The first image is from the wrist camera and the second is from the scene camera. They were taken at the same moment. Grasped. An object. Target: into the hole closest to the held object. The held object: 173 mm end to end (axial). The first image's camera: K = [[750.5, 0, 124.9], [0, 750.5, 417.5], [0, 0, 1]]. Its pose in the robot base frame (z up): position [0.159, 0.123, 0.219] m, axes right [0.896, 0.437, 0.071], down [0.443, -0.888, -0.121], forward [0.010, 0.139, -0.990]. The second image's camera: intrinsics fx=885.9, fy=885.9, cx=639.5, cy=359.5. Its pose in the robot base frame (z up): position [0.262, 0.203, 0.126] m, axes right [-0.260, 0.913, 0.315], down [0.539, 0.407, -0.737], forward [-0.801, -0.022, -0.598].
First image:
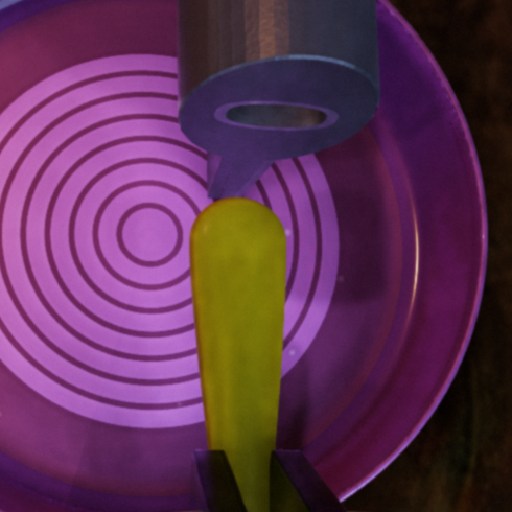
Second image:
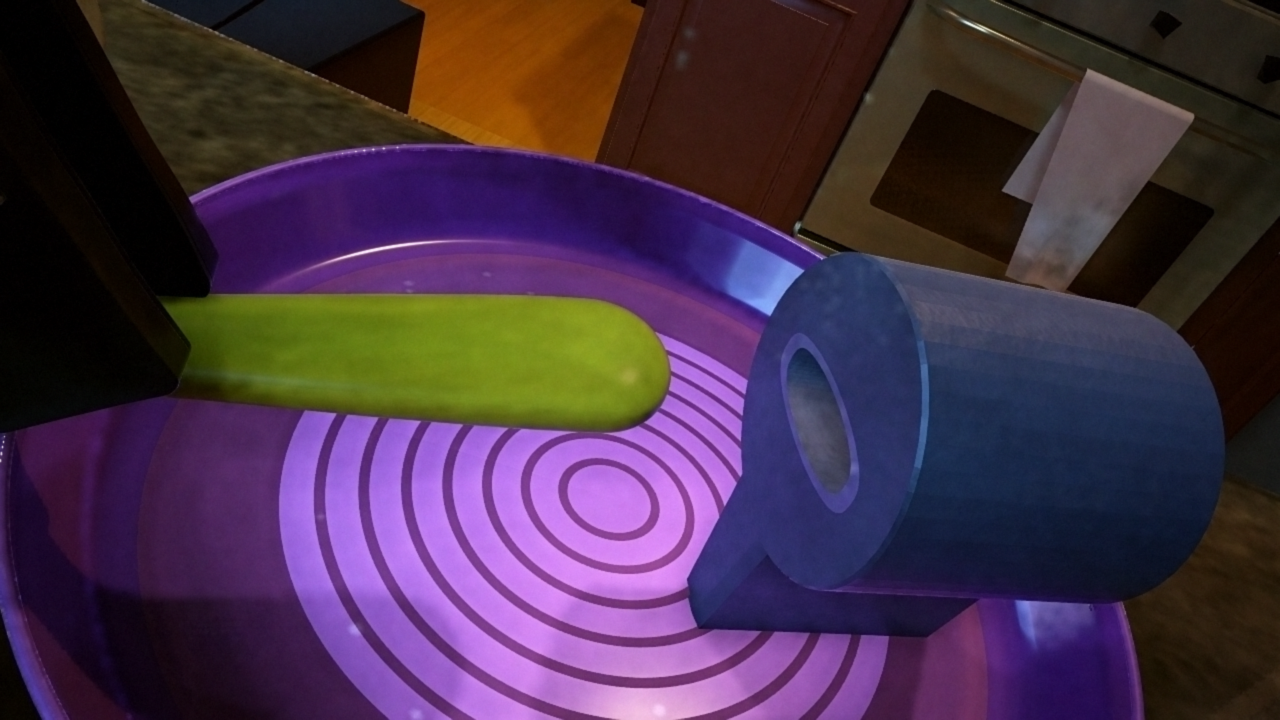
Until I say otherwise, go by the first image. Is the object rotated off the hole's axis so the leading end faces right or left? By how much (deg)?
1° right
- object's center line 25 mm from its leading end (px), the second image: (488,356)
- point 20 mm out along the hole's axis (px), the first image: (278,197)
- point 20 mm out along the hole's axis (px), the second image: (683,400)
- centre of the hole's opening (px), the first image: (276,116)
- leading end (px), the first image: (236,197)
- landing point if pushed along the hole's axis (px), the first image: (235,119)
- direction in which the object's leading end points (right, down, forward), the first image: [-0.01, -1.00, 0.02]
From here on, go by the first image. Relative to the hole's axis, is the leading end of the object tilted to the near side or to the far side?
near side
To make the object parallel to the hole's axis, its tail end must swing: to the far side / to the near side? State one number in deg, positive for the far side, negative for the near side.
-6
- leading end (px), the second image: (668,365)
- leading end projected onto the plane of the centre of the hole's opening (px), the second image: (790,382)
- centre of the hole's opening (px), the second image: (816,417)
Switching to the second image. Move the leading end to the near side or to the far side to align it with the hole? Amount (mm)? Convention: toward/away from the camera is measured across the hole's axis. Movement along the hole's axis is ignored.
8.5 mm to the near side
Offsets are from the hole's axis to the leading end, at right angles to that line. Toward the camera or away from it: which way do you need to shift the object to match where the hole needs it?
Toward
